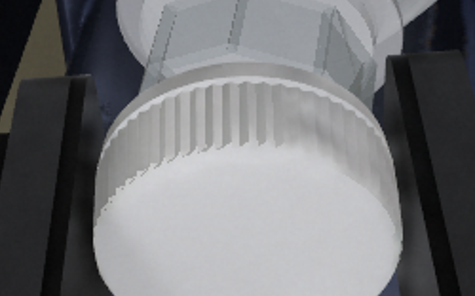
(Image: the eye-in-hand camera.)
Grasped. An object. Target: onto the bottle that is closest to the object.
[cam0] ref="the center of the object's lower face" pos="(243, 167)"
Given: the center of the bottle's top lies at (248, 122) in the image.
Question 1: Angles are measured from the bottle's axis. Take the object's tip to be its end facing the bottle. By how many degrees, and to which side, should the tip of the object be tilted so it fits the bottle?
9° to the right
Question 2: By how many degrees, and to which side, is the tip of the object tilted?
9° to the left
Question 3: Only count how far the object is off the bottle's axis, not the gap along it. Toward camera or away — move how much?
2.7 mm toward the camera.
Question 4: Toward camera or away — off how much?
2.7 mm away from the camera.
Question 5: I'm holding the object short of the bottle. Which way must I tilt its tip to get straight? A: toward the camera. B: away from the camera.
A
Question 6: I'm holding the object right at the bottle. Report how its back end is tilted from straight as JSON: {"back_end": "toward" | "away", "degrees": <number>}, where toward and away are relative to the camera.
{"back_end": "toward", "degrees": 10}
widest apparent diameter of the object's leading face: 289 px
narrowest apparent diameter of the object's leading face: 199 px
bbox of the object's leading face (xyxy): [99, 59, 389, 259]
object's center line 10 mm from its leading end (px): (246, 243)
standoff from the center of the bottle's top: 3.8 mm
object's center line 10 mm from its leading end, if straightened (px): (227, 251)
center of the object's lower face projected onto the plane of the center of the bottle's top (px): (249, 137)
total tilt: 13°
